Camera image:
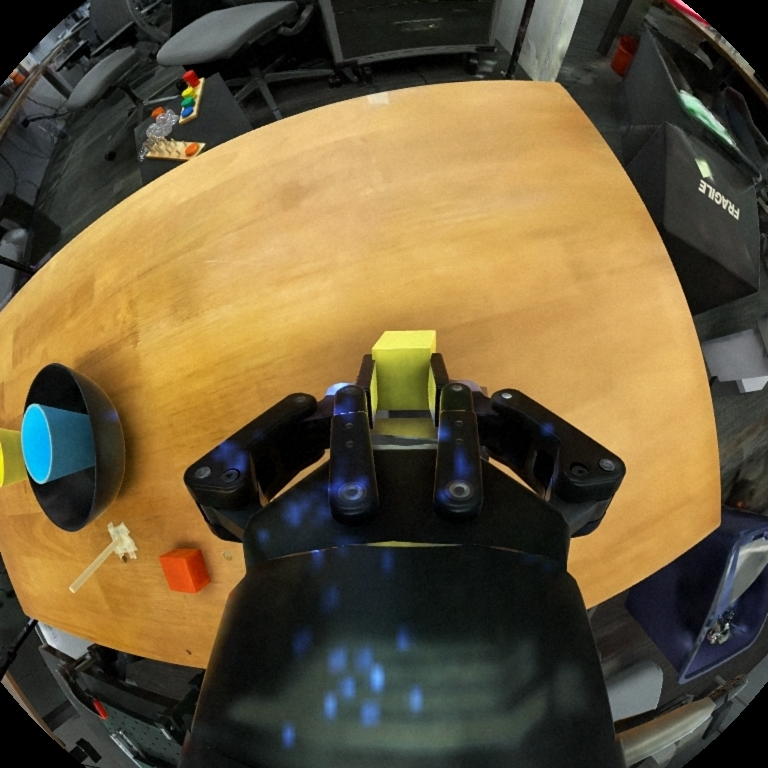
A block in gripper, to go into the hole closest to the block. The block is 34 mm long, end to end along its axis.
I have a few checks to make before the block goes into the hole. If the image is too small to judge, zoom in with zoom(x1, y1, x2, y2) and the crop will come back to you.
zoom(350, 310, 470, 430)
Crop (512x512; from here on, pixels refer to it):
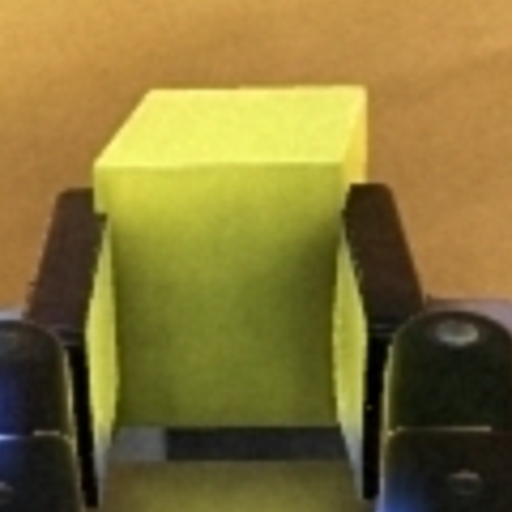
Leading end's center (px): (243, 373)
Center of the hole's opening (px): (247, 399)
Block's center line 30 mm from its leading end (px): (238, 151)
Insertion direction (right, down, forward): [0.06, 0.90, 0.44]
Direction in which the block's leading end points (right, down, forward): [0.05, 0.90, 0.44]
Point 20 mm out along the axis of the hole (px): (243, 257)
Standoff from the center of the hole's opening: 4 mm
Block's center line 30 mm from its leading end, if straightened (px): (236, 151)
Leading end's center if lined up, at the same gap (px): (246, 373)
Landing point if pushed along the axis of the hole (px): (244, 399)
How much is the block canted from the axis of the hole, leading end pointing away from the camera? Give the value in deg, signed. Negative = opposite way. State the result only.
0
